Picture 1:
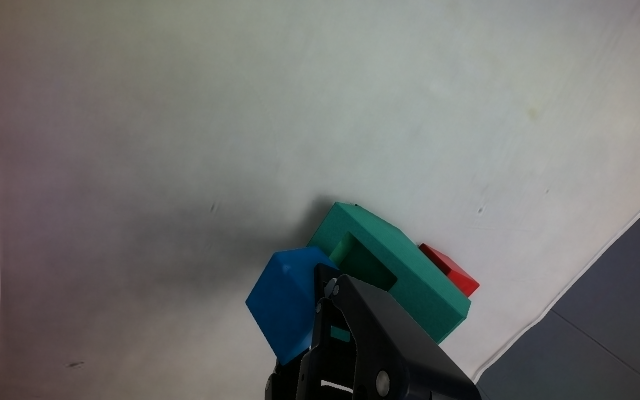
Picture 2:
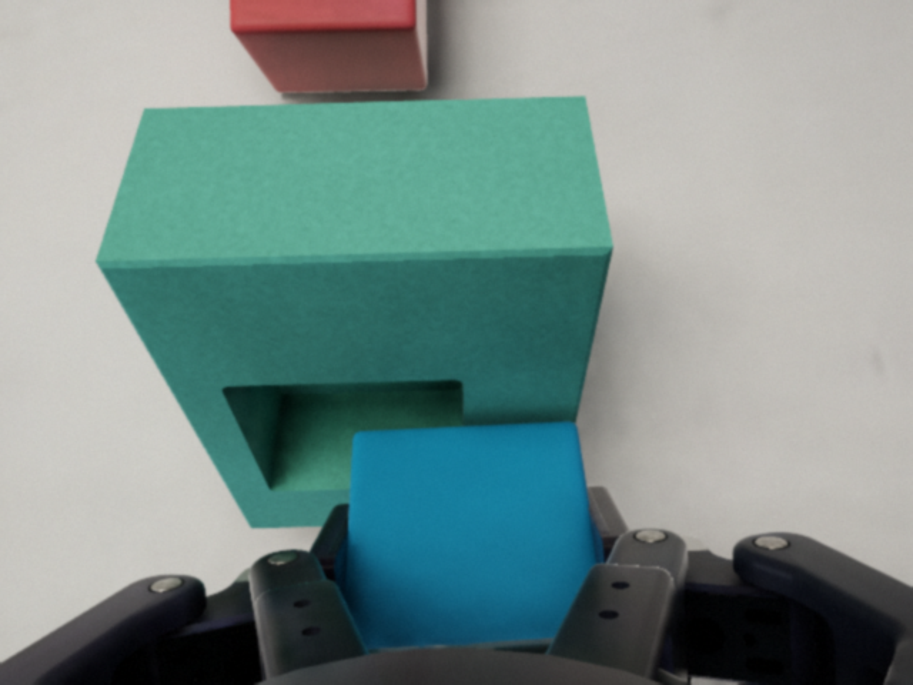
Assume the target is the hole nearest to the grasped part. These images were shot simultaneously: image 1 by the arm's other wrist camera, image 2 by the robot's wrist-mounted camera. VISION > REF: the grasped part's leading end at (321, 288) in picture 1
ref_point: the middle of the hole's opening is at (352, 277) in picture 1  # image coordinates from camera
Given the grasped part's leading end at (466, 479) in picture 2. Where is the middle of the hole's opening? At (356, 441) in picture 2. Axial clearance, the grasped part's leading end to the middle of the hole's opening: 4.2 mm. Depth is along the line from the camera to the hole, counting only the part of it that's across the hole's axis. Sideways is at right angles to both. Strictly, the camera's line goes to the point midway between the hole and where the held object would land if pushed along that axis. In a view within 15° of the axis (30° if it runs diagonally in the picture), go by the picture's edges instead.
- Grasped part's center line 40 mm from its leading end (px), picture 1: (287, 302)
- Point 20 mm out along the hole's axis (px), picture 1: (337, 281)
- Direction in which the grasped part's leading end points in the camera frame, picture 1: [0.58, 0.08, 0.81]
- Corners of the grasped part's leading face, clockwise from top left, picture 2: (352, 428), (577, 417), (560, 521), (376, 529)
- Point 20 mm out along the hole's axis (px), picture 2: (351, 522)
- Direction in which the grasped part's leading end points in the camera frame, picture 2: [-0.04, -0.78, 0.63]
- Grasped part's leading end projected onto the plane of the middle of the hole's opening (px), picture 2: (466, 463)
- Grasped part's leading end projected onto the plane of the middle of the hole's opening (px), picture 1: (324, 287)

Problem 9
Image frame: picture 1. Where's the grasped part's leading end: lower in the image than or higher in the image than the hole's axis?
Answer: Lower

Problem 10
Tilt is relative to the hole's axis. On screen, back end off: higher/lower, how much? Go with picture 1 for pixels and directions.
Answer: Lower, 3.5°

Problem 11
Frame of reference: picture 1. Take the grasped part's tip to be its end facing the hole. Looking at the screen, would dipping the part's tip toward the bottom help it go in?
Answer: Yes

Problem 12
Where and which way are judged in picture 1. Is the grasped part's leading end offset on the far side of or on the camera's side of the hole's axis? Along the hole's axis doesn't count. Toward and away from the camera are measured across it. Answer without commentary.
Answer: Far side

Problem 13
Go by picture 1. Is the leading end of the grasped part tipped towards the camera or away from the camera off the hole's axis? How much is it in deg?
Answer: Away, 1.1 degrees

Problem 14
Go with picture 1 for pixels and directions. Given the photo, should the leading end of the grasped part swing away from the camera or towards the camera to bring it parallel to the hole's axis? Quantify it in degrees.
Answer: Towards, 1.1 degrees

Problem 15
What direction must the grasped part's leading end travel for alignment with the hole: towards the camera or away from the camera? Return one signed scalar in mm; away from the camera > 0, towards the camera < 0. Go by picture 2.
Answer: -11.2

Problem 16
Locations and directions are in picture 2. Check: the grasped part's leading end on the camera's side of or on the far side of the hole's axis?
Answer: Far side
